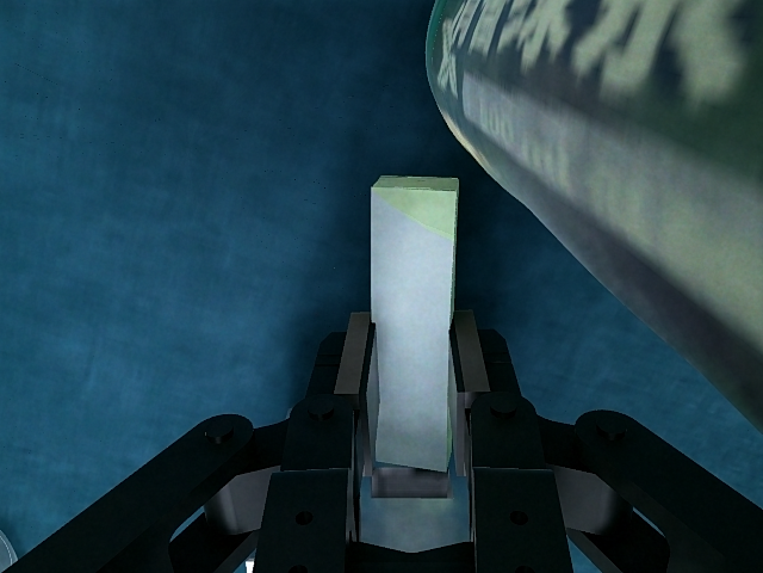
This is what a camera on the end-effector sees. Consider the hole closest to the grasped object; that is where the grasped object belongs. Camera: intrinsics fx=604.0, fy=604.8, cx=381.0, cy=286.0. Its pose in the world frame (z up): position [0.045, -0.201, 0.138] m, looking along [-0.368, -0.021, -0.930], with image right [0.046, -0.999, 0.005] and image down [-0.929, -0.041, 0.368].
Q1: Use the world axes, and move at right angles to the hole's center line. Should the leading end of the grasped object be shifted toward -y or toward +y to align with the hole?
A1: +y
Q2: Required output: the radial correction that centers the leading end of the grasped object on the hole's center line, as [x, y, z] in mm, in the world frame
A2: [-0.1, 1.2, 5.0]
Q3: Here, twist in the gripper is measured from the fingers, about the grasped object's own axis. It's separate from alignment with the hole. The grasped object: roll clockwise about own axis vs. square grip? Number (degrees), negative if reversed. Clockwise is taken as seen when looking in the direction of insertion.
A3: 13
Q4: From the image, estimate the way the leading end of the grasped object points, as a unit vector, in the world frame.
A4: [-1.00, -0.06, 0.01]
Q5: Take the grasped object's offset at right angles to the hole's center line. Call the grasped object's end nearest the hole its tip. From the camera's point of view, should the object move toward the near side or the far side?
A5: Toward the near side.
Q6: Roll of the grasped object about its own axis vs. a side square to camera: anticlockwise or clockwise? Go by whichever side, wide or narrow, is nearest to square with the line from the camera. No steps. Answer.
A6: Clockwise
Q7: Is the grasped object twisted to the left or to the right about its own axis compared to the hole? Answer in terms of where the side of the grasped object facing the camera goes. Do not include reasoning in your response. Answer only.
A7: Left
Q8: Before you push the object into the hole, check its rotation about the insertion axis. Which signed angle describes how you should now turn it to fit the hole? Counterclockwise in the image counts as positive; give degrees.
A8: +15°
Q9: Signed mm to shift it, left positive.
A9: 0.9 mm
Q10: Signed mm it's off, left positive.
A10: -0.9 mm
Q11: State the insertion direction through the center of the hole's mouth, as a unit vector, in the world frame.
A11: [-1.00, -0.05, 0.00]
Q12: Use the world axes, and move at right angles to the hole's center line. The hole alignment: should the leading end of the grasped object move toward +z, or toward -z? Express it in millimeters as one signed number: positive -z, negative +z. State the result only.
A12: -5.0
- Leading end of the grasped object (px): (414,456)
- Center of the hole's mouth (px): (410,482)
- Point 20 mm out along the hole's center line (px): (411,418)
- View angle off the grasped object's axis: 53°
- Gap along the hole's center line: 4.4 mm
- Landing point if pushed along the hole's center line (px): (413,470)
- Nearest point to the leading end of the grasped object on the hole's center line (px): (410,468)
